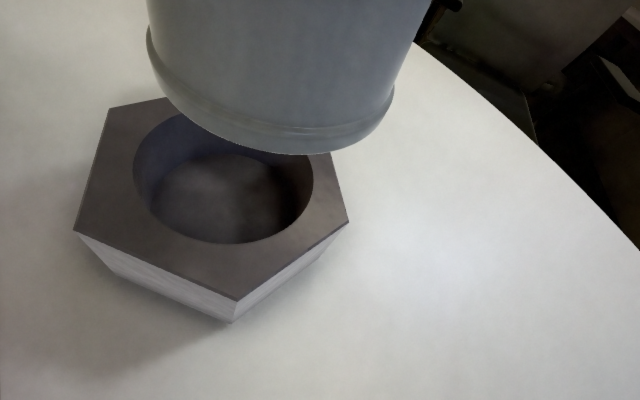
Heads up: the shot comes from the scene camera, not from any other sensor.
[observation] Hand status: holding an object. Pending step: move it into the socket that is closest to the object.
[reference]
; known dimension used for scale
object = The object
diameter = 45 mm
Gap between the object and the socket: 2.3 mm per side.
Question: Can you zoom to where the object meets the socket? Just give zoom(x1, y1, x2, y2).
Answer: zoom(30, 10, 420, 400)
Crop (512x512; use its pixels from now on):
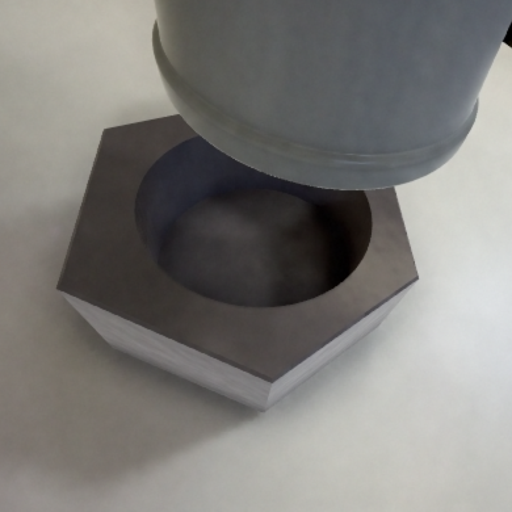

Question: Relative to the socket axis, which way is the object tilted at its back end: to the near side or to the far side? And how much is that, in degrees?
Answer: 1° to the near side

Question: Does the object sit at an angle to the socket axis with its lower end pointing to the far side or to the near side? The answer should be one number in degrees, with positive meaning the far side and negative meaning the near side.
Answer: +1

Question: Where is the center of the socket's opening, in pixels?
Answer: [266, 204]

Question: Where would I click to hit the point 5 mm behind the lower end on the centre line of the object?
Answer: [333, 50]

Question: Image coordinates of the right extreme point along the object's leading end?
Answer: [463, 110]

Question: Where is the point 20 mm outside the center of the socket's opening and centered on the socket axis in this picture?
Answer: [272, 134]

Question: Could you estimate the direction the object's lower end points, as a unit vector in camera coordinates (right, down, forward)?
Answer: [-0.24, 0.52, 0.82]

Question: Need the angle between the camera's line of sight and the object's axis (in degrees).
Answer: 57

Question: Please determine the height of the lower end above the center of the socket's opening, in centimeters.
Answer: 3.3

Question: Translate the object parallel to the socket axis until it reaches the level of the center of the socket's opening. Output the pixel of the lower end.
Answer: [301, 213]

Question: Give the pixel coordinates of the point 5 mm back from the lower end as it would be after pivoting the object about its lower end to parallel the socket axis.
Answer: [336, 51]
